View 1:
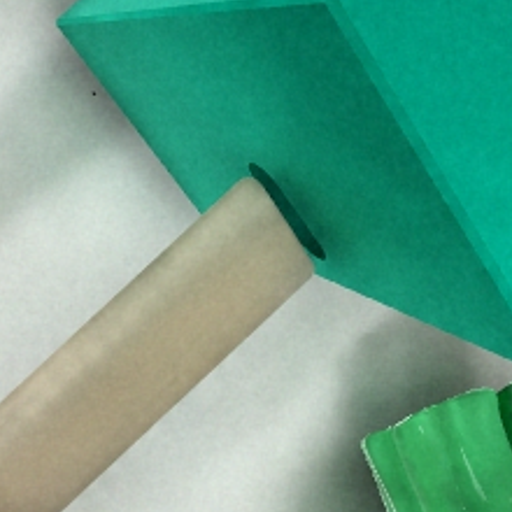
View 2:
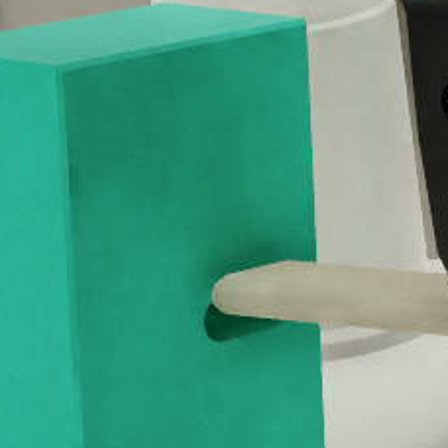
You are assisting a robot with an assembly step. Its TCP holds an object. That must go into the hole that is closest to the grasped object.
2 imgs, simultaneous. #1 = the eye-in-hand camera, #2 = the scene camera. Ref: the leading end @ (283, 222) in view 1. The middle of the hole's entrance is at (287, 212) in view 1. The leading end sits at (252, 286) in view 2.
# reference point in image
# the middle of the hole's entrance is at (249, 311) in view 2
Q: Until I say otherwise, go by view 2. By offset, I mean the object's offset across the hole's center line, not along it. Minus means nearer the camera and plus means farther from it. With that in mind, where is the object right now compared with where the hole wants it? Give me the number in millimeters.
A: -2.4 mm

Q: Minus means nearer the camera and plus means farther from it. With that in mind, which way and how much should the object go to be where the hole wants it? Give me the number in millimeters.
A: +2.4 mm

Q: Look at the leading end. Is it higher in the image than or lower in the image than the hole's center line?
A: Higher

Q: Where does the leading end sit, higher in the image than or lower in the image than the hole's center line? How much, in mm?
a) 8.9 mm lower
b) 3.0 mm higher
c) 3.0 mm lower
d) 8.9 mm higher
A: b

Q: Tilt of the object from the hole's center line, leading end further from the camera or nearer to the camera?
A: Further

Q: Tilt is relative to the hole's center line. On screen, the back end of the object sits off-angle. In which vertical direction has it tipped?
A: Up

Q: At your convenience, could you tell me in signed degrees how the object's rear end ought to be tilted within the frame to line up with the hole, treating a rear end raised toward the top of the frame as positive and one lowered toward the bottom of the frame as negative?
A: -4.5°
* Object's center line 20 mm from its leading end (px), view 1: (150, 349)
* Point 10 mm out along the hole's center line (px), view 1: (221, 272)
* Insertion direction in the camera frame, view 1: [0.74, -0.67, 0.02]
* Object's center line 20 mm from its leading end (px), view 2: (369, 295)
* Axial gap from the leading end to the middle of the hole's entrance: 2.1 mm
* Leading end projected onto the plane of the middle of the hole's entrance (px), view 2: (240, 284)
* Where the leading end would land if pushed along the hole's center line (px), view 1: (297, 209)
